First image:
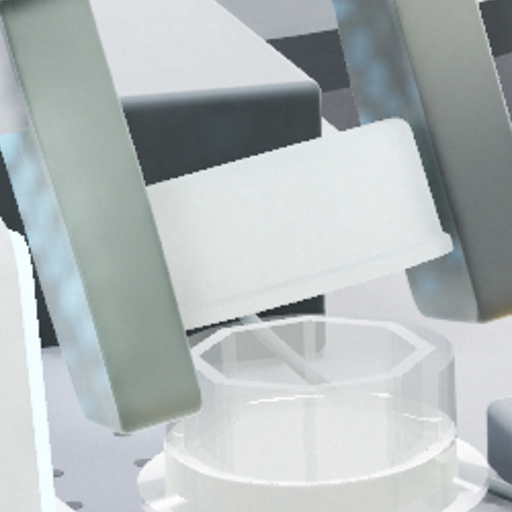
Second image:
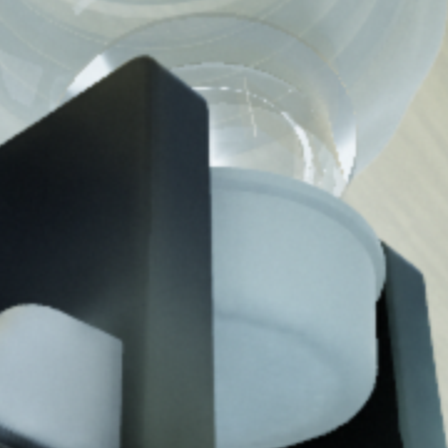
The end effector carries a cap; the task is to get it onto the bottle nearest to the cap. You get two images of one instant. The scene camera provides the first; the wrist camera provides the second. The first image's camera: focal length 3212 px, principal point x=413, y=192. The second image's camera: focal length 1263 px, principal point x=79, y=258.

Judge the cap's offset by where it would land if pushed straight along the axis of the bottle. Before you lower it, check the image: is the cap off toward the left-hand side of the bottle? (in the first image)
Yes

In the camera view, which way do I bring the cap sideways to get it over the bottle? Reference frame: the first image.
To the right

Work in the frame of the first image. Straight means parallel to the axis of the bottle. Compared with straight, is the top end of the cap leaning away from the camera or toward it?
Away

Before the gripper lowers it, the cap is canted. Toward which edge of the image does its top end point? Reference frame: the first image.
Left
